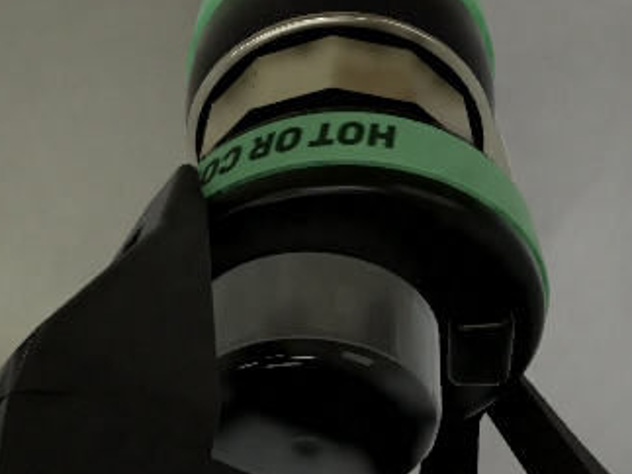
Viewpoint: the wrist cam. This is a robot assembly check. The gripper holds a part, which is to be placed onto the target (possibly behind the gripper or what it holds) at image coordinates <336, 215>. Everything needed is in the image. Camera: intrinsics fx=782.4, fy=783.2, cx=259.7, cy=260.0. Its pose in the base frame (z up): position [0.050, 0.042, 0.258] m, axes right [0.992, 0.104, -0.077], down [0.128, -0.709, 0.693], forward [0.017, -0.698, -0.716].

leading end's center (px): [343, 253]
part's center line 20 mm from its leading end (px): [342, 326]
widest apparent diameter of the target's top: 295 px
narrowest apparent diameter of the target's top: 224 px
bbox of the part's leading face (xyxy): [170, 103, 524, 362]
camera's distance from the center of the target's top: 17.7 cm
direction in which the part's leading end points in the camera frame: [0.08, -0.70, 0.71]
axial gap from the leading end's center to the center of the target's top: 16 mm
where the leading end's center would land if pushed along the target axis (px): [343, 203]
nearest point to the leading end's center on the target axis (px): [335, 265]
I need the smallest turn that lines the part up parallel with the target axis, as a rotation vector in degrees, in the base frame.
[0, 0, 0]
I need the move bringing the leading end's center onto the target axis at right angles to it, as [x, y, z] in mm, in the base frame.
[-0.9, -3.7, 0.0]
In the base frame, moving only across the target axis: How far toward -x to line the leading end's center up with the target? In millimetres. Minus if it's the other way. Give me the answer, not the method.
1
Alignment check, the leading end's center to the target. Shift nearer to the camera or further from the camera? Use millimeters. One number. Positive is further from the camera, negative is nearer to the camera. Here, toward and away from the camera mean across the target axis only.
4
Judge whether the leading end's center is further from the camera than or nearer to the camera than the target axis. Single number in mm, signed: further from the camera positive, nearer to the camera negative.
-4
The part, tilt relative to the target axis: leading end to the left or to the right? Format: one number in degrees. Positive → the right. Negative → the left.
0
